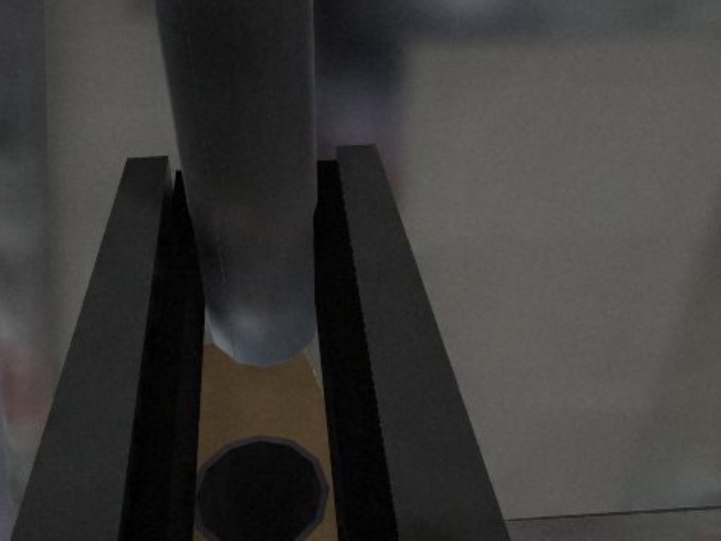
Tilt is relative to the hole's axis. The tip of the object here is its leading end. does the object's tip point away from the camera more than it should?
yes

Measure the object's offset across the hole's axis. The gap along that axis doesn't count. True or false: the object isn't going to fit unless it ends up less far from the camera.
False

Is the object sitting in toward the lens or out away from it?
in

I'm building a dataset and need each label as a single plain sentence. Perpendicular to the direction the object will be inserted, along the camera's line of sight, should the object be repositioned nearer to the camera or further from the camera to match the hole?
It should be repositioned further from the camera.

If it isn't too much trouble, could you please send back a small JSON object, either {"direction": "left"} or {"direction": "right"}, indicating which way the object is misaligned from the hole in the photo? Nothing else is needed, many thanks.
{"direction": "right"}

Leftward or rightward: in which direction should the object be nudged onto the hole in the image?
Leftward
